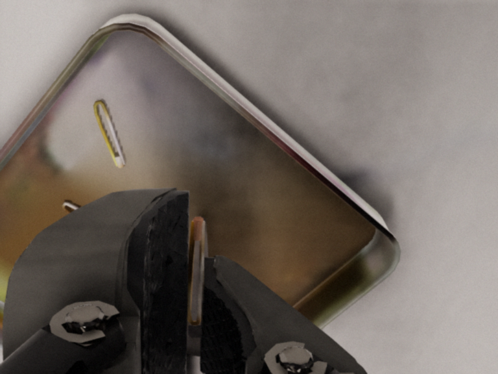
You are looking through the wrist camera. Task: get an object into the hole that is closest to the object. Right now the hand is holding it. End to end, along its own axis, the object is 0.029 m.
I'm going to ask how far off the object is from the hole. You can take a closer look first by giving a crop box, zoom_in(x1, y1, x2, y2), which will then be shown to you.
zoom_in(120, 204, 290, 374)
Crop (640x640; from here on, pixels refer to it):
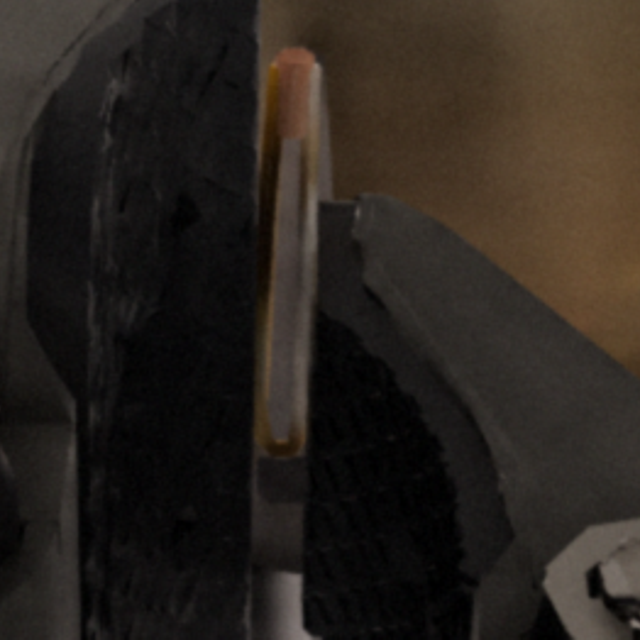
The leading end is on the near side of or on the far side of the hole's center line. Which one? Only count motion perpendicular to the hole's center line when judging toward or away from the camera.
Far side
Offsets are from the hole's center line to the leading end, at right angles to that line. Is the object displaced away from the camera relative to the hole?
Yes
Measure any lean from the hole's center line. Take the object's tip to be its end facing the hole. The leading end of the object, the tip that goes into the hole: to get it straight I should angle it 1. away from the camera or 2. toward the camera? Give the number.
1
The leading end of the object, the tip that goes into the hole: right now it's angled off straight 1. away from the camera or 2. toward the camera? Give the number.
2
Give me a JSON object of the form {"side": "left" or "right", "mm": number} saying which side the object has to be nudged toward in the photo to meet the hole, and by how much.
{"side": "right", "mm": 1.8}
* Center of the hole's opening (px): [306, 480]
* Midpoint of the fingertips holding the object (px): [285, 260]
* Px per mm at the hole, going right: 15.6
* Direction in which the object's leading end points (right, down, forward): [-0.07, 0.92, 0.37]
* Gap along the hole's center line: 0.2 mm
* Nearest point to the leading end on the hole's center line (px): [306, 477]
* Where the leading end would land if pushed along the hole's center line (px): [279, 459]
